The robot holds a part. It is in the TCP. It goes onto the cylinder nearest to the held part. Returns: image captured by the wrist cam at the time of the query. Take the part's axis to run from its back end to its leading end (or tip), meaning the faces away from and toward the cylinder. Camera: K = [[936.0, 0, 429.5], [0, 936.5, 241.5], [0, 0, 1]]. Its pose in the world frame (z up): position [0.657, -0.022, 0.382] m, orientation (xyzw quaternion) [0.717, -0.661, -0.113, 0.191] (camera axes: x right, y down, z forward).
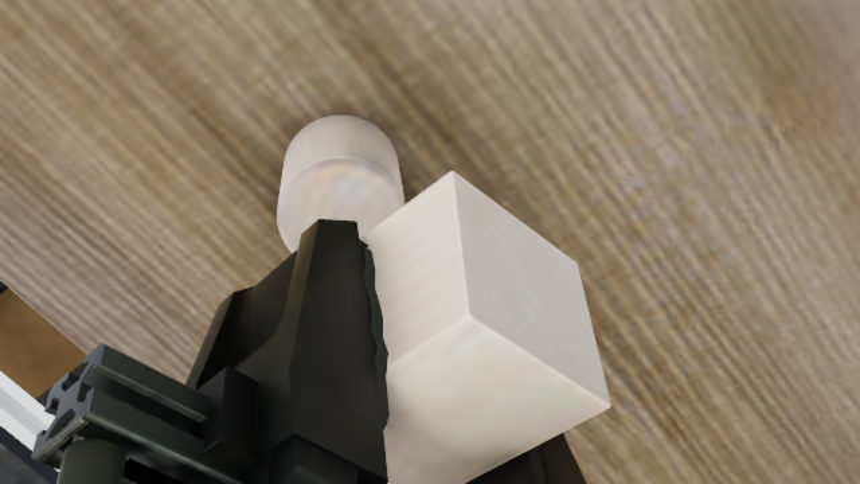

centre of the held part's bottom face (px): (381, 310)
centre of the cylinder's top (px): (342, 218)
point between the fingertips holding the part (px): (382, 323)
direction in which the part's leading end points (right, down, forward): [-0.04, -0.71, 0.71]
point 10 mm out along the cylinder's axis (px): (342, 237)
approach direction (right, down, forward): [-0.09, -0.42, 0.90]
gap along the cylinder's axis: 51.8 mm
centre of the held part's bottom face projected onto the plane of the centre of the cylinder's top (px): (371, 195)

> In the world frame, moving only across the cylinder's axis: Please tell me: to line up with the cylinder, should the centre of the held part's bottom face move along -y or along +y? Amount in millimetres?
6.0 mm +y

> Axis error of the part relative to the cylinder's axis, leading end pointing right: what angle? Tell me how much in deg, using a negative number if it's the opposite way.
3

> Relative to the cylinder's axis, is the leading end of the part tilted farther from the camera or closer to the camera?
closer

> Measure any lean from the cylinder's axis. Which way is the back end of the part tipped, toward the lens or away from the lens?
Away from the lens

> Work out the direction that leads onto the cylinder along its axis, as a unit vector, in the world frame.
[0.00, 0.00, -1.00]

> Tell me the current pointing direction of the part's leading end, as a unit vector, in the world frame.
[0.34, -0.01, -0.94]

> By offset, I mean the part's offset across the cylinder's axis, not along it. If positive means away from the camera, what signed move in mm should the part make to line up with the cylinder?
+5.2 mm

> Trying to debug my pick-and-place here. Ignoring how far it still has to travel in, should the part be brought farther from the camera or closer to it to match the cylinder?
Farther
